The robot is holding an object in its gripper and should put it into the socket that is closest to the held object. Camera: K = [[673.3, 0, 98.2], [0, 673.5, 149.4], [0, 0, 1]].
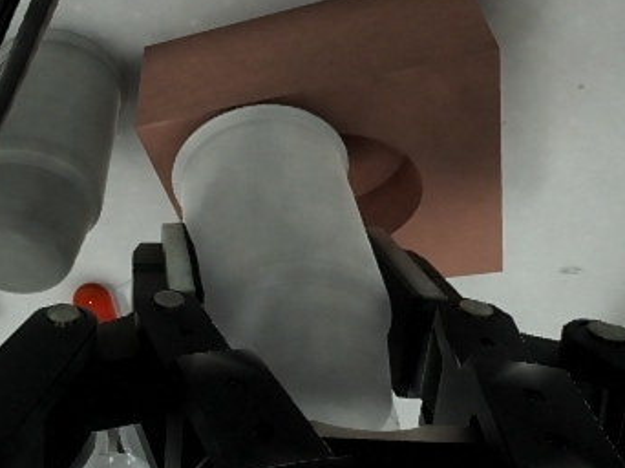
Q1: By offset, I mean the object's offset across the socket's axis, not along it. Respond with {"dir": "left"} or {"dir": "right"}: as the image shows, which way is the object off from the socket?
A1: {"dir": "left"}

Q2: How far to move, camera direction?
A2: 17.4 mm away from the camera.

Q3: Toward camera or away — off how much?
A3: 17.4 mm toward the camera.

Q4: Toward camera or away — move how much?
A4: 17.4 mm away from the camera.

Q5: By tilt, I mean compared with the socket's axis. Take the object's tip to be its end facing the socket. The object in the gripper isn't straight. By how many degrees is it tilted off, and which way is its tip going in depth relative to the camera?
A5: 6°, tip away from the camera

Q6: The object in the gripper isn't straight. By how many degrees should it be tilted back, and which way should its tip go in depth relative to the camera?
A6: 6°, tip toward the camera

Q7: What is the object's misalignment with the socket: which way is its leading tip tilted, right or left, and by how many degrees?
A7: Left, 6 degrees

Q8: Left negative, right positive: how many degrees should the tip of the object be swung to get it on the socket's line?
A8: 6°
